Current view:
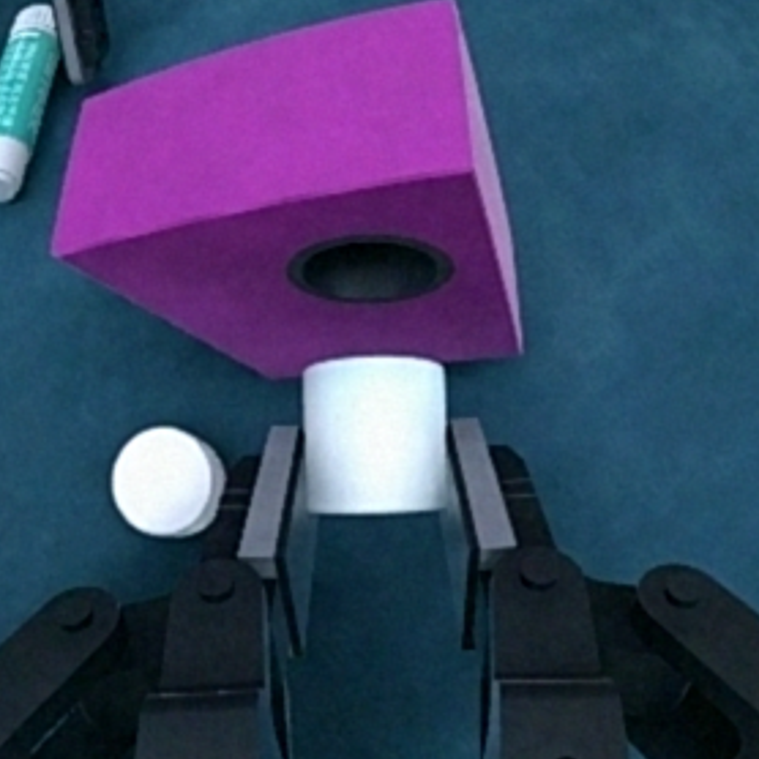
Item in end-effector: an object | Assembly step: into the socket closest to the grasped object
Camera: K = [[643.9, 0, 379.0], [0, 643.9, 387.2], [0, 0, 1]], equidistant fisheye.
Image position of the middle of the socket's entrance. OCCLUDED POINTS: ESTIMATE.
(370, 273)
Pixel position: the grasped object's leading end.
(373, 371)
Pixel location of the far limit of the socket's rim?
(370, 298)
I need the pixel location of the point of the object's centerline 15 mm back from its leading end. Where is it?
(375, 454)
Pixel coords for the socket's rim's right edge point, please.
(439, 272)
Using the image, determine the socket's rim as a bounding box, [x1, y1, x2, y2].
[301, 242, 439, 298]
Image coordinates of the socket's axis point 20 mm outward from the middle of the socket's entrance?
(372, 376)
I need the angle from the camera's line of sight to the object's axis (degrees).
79.0
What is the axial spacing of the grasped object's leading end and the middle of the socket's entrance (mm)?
18.7
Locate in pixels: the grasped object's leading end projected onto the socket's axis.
(372, 369)
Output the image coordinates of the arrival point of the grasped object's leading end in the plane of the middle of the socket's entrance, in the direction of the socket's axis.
(371, 276)
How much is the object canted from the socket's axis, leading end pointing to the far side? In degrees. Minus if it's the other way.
-4.2
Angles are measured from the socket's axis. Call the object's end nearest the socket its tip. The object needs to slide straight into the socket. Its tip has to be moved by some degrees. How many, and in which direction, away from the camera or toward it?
4.2 degrees, away from the camera.
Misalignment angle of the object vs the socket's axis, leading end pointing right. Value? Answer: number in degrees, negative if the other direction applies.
-0.5
